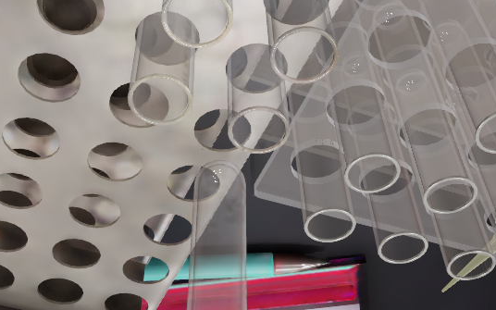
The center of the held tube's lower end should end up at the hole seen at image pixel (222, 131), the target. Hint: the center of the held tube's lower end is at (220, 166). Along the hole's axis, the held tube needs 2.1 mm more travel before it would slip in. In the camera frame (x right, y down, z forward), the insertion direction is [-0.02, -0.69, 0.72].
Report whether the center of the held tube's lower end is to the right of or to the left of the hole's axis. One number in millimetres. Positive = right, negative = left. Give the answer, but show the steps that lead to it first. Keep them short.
Leading end at (220, 166), hole at (222, 131)
Gap along the axis ≈ 2.1 mm
Pushed straight in, it lands at (220, 160)
Its miss has a component of 2.1 px left
Scale that way ≈ 4.39 px/mm
Offset = 2.1 / 4.39 = 0.5 mm
=> -0.5
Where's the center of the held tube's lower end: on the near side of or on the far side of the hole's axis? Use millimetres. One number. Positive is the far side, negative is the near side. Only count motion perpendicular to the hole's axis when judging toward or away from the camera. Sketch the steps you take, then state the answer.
Leading end at (220, 166), hole at (222, 131)
Gap along the axis ≈ 2.1 mm
Pushed straight in, it lands at (220, 160)
Its miss has a component of 29.0 px to the far side
Scale that way ≈ 3.21 px/mm
Offset = 29.0 / 3.21 = 9.0 mm
=> 9.0
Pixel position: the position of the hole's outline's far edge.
(222, 152)
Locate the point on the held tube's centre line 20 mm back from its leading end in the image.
(218, 237)
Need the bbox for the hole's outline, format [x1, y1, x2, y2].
[193, 109, 251, 151]
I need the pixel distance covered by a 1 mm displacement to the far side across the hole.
3.3
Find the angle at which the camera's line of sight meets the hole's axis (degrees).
42°
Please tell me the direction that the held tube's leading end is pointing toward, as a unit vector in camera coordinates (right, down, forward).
[0.01, -0.73, 0.68]
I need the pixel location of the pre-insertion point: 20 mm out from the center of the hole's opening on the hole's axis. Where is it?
(223, 197)
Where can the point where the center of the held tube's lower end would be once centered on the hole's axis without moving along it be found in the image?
(222, 137)
